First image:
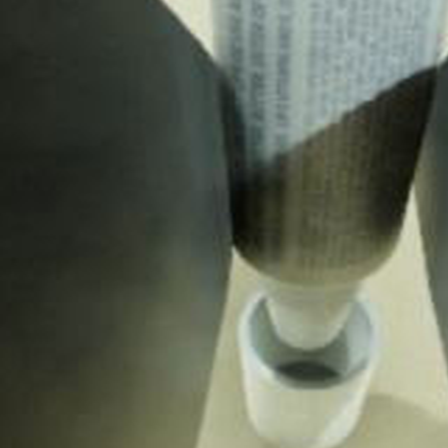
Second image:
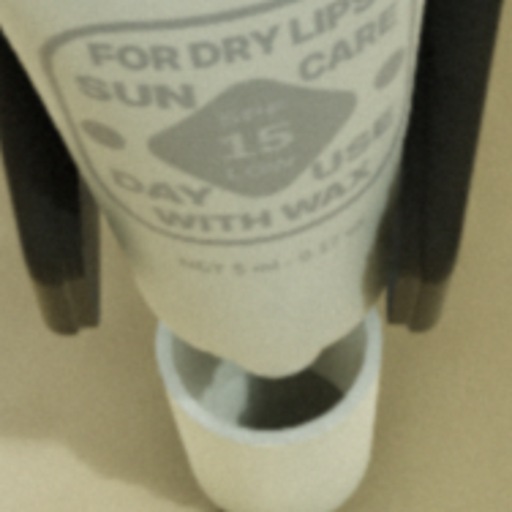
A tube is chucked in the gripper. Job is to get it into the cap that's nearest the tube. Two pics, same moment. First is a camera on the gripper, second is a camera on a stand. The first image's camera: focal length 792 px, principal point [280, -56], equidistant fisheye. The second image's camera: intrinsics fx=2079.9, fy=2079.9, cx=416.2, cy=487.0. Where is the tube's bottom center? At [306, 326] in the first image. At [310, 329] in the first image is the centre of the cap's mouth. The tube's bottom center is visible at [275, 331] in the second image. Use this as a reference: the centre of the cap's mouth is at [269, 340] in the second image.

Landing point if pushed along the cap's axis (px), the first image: [306, 330]
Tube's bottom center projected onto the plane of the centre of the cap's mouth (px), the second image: [275, 337]
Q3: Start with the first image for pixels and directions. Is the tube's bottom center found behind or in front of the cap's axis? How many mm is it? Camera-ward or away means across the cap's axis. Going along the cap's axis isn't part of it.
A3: 0 mm
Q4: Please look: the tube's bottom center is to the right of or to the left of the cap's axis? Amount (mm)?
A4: 0 mm
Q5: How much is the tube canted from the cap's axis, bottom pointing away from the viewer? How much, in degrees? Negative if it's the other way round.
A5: -4
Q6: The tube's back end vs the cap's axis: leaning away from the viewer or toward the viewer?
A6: Away
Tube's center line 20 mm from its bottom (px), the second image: [256, 209]
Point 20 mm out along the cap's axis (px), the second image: [250, 196]
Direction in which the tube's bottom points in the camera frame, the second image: [-0.01, 0.28, 0.96]
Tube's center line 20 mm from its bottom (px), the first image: [318, 191]
